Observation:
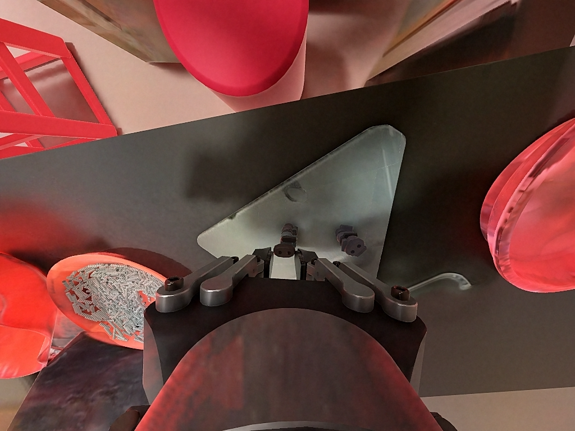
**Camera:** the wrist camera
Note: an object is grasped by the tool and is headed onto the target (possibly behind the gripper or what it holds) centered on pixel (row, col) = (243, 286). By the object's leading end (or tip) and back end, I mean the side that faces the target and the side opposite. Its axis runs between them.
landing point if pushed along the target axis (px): x=284, y=243
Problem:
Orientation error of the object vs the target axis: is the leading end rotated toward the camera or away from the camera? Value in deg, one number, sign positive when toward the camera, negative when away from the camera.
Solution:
2
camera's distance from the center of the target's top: 18.5 cm
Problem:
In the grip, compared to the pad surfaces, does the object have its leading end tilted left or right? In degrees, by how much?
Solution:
Hard to tell from this view: probably between 15° left and 19° right. I'd look again from closer, or from another side.
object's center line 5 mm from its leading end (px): x=284, y=251
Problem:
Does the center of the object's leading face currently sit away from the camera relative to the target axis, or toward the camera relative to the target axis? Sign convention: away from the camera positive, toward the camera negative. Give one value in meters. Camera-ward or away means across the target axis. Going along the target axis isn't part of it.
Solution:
0.0004
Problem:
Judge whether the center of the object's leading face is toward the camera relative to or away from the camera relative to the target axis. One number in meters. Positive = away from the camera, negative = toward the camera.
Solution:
0.0004
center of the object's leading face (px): x=284, y=248
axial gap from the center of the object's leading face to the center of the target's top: 0.0096 m
